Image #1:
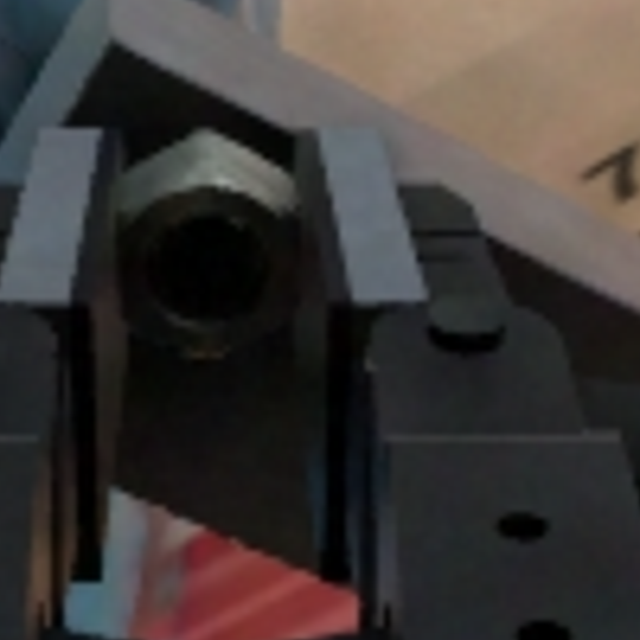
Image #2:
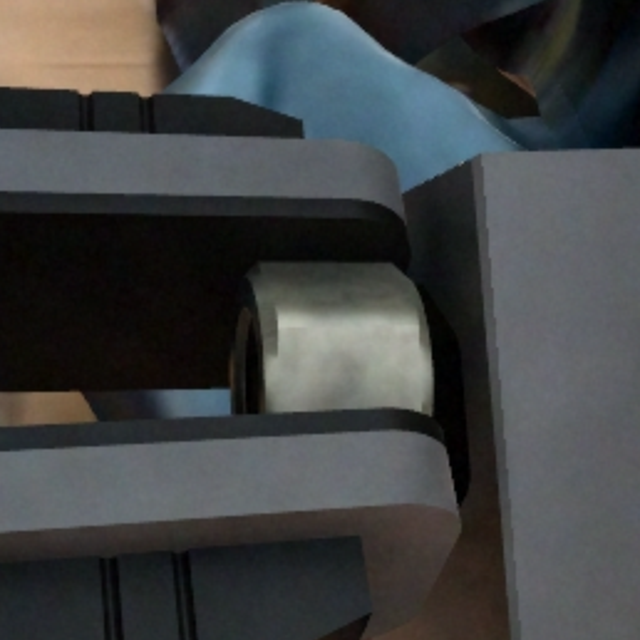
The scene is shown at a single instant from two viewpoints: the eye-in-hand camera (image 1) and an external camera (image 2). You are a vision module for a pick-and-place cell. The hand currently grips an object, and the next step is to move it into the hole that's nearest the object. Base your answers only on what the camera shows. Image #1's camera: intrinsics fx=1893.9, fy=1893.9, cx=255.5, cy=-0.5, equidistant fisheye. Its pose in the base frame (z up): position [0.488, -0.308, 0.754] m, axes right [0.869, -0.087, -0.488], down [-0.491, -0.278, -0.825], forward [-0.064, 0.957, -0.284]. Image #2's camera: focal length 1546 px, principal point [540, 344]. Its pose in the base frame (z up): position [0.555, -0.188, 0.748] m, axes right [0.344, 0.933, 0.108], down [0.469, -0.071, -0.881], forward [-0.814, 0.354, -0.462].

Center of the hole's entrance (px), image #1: [199, 264]
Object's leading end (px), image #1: [205, 219]
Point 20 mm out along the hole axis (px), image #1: [214, 368]
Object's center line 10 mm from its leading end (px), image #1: [206, 265]
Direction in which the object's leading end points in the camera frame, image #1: [-0.03, -0.26, 0.96]
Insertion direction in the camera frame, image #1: [-0.09, -0.28, 0.96]
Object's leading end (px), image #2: [404, 381]
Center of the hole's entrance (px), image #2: [429, 412]
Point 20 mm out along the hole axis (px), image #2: [151, 437]
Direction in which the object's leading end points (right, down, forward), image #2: [0.94, -0.02, 0.34]
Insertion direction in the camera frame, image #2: [0.93, -0.07, 0.35]
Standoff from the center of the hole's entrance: 3.1 mm
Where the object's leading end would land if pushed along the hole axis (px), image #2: [446, 377]
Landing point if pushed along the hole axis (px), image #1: [203, 205]
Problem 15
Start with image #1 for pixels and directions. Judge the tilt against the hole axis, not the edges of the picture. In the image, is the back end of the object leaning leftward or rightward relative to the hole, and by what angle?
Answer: Leftward, 2.9°
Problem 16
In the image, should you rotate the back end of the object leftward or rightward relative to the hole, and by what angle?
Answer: Rightward, 2.9°
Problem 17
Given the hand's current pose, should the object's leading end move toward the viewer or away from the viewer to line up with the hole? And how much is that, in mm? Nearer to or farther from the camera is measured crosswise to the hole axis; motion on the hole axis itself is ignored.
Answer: Away, 5.5 mm
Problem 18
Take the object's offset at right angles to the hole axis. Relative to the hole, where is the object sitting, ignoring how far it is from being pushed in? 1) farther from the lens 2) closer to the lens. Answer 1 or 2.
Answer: 2
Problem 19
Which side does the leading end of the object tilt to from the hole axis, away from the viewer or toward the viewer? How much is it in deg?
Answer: Away, 1.3°
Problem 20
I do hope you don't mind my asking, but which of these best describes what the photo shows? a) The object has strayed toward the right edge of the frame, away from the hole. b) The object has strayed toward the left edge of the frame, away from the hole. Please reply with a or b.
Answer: a
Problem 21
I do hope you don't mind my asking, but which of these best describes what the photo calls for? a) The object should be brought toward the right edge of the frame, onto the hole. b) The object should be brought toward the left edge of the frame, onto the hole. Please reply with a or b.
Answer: b
